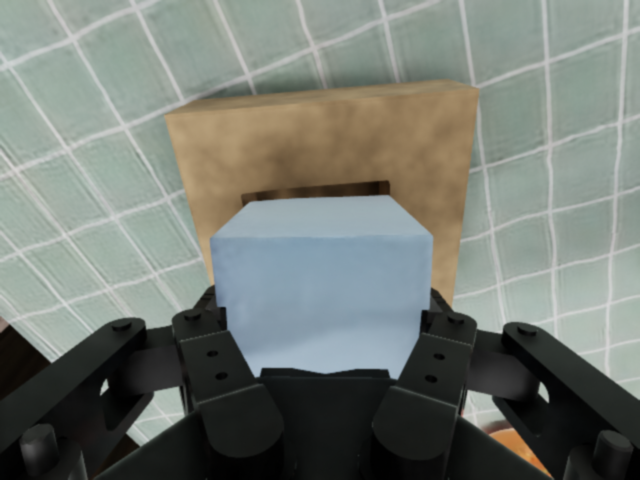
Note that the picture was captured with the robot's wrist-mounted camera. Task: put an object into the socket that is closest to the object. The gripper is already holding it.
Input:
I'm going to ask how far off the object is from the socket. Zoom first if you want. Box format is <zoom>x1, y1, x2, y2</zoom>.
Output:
<zoom>140, 130, 470, 460</zoom>
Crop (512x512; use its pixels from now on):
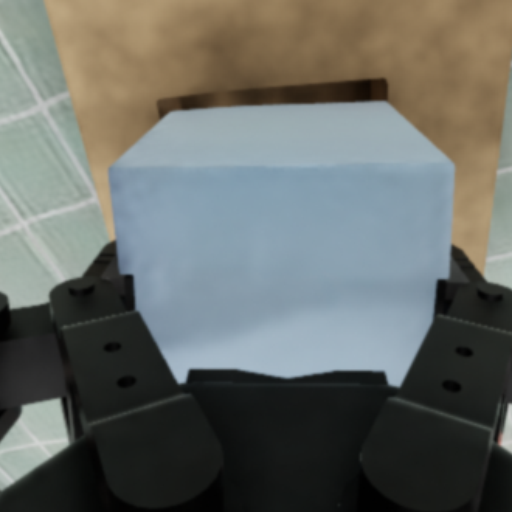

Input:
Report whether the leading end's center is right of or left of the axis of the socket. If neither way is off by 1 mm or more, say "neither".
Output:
neither

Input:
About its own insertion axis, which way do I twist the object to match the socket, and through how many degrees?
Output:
Counterclockwise, through 3 degrees.

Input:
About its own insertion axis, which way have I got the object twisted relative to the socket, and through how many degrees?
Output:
Clockwise, through 3 degrees.

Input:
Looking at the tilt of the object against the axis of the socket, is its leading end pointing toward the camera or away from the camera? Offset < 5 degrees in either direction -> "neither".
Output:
away
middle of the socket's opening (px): [280, 190]
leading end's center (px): [281, 211]
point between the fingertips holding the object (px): [283, 256]
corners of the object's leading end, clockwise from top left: [168, 107], [387, 100], [383, 305], [185, 311]
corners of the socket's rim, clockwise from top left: [155, 95], [388, 77], [384, 269], [191, 281]
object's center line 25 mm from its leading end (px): [281, 241]
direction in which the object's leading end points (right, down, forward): [0.00, -0.27, 0.96]
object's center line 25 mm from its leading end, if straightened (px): [281, 258]
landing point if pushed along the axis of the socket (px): [280, 191]
